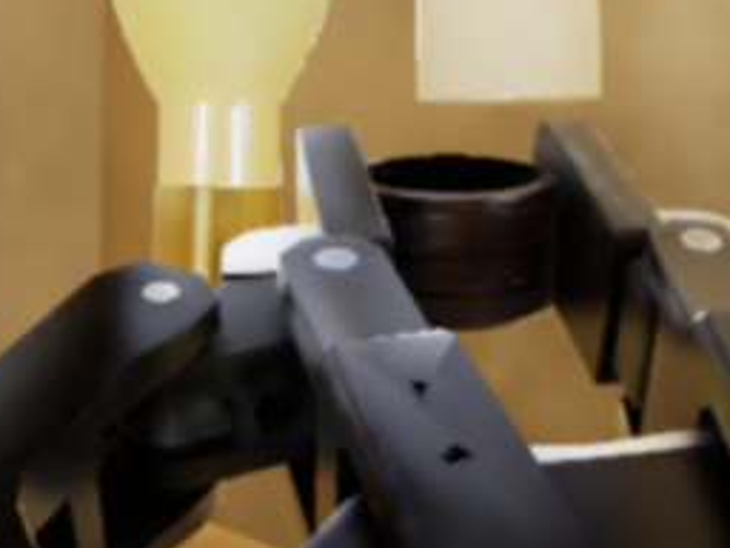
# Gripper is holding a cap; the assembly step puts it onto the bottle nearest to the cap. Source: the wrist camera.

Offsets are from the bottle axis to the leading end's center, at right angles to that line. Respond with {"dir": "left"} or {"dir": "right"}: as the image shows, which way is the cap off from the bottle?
{"dir": "left"}
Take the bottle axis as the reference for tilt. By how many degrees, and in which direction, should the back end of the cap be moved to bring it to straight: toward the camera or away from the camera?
12.1°, toward the camera
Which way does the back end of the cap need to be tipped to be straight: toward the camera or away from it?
The back end needs to be tipped toward the camera.
